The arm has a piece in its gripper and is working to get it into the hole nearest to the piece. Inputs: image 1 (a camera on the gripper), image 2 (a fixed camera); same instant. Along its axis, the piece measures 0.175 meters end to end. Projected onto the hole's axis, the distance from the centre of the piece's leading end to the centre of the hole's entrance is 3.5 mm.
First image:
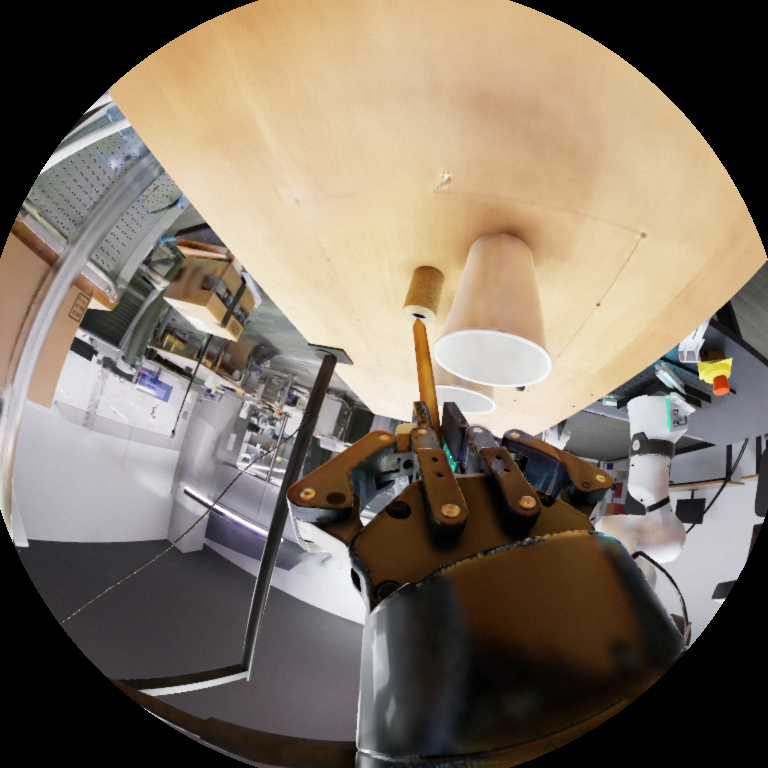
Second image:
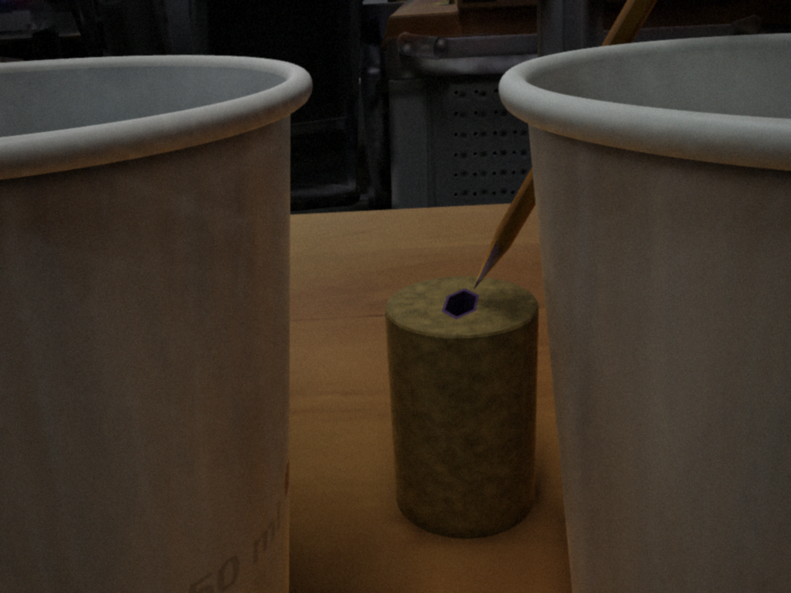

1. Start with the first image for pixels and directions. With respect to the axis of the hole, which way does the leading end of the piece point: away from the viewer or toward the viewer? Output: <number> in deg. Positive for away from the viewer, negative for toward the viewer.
27
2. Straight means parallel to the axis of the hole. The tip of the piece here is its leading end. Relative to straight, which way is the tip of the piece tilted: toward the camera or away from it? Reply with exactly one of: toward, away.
away
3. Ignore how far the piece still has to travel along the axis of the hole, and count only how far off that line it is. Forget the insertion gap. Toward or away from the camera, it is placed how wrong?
Too much toward the camera
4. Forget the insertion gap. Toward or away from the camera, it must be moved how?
Away from the camera
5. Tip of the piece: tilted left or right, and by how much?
Left by 12°
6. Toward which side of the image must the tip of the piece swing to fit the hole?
Right
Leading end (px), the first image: [417, 317]
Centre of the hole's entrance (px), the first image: [418, 315]
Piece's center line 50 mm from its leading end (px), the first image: [422, 349]
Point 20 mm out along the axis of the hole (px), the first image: [414, 332]
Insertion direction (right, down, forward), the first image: [0.27, -0.92, 0.28]
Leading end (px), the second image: [474, 288]
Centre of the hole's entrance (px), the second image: [461, 303]
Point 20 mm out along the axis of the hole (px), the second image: [459, 219]
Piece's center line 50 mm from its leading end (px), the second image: [584, 99]
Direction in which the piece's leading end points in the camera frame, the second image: [-0.35, 0.71, 0.62]
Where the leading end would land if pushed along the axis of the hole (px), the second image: [474, 302]
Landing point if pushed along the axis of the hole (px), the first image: [418, 314]
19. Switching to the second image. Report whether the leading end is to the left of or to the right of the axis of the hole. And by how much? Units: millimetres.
Right, 3 mm
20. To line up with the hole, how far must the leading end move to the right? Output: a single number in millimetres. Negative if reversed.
-3
